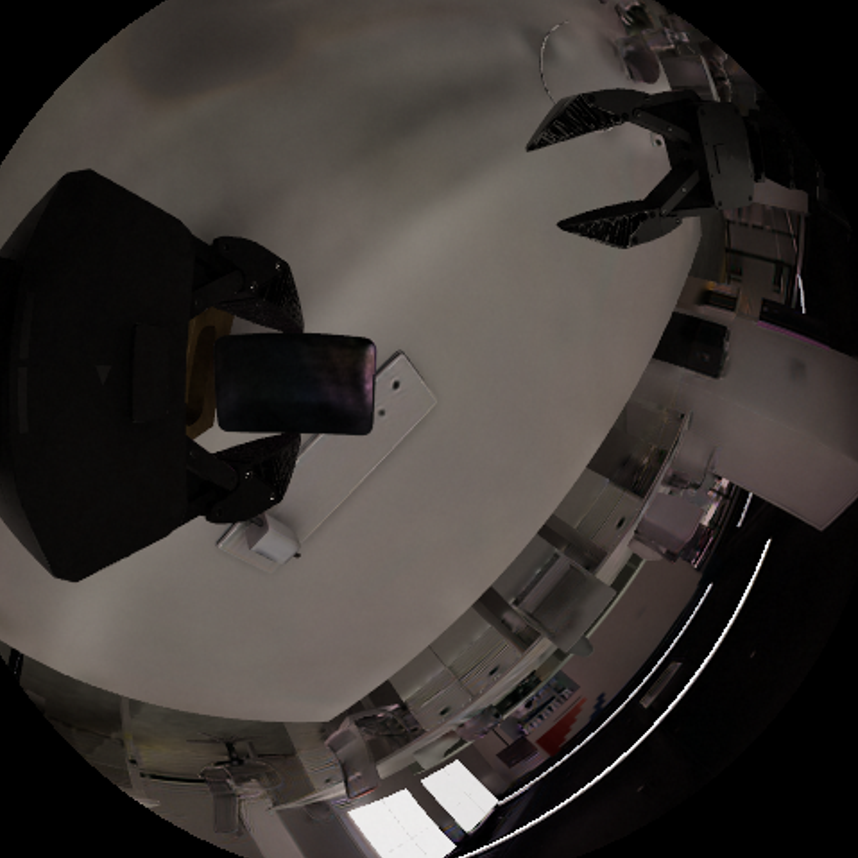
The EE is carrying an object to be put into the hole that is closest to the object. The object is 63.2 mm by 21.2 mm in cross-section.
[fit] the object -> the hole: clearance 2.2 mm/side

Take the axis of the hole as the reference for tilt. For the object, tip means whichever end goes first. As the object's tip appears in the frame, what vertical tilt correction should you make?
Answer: Tip tilted up
